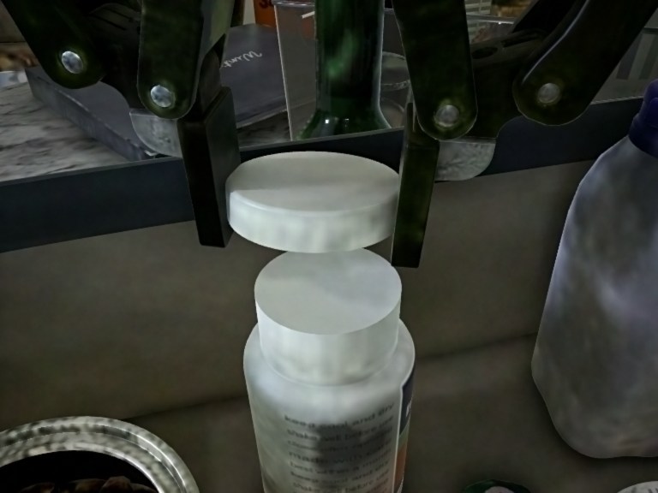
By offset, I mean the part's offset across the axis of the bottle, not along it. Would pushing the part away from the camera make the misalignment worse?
Yes
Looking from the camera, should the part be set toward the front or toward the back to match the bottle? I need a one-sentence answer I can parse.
It should be set toward the front.
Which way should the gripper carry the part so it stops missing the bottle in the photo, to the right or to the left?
It should carry it to the right.
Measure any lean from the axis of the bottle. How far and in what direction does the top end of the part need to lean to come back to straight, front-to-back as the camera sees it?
6.8° toward the camera
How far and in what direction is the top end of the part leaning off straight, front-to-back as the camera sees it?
6.8° away from the camera
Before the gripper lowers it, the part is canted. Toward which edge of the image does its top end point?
Right
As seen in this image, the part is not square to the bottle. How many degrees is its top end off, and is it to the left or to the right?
2.7 degrees, to the right
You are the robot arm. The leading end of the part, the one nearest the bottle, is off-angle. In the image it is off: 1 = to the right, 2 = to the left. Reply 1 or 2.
2
